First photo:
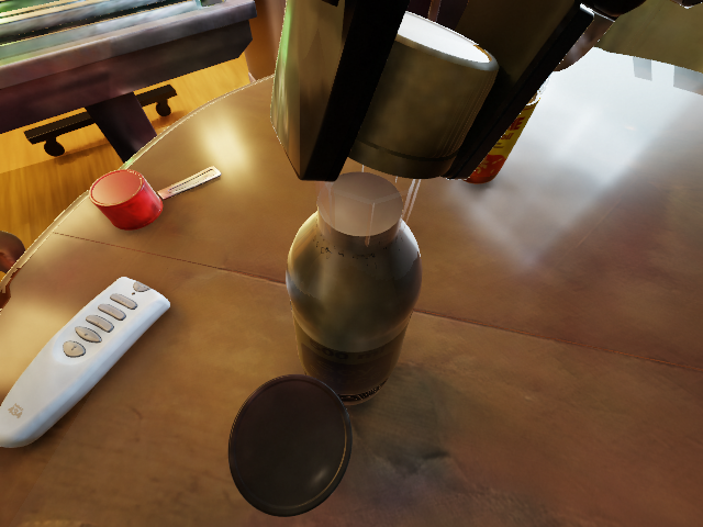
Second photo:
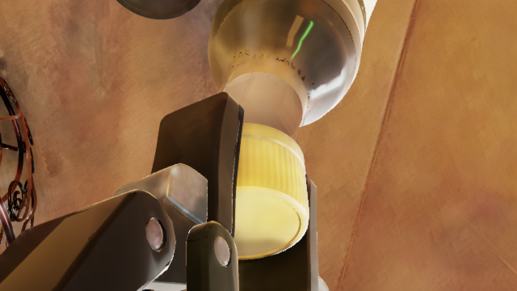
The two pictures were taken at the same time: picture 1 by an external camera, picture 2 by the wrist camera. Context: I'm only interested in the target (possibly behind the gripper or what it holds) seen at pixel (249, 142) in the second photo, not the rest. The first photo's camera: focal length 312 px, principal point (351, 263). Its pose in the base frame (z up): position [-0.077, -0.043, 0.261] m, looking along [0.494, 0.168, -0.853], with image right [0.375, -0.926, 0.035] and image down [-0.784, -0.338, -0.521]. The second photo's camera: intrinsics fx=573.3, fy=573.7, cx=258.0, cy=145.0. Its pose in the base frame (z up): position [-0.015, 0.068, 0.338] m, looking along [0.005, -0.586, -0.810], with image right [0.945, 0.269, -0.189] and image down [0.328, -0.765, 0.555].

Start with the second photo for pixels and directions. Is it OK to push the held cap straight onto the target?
No. Tilt the held cap's tail end 16° left and 9° to the near side, pivoting on its leading end. Shift the held cap 2 mm to the near side. Then slide it straight on.
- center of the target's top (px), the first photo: (369, 161)
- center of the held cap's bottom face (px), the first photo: (383, 134)
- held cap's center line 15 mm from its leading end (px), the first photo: (410, 60)
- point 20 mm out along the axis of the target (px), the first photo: (378, 79)
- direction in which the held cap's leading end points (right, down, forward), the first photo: [-0.28, 0.65, 0.70]
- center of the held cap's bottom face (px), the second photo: (241, 166)
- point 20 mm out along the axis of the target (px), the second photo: (233, 186)
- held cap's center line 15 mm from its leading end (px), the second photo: (242, 211)
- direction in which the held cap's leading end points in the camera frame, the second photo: [-0.03, -0.73, 0.68]
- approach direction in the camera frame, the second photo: [0.19, -0.55, 0.81]
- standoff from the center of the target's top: 8 mm
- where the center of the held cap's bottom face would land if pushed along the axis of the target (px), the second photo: (247, 148)
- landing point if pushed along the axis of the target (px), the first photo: (379, 163)
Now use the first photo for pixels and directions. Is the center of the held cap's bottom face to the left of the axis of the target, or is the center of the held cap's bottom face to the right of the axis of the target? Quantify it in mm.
2 mm right
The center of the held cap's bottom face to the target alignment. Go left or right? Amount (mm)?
2 mm left
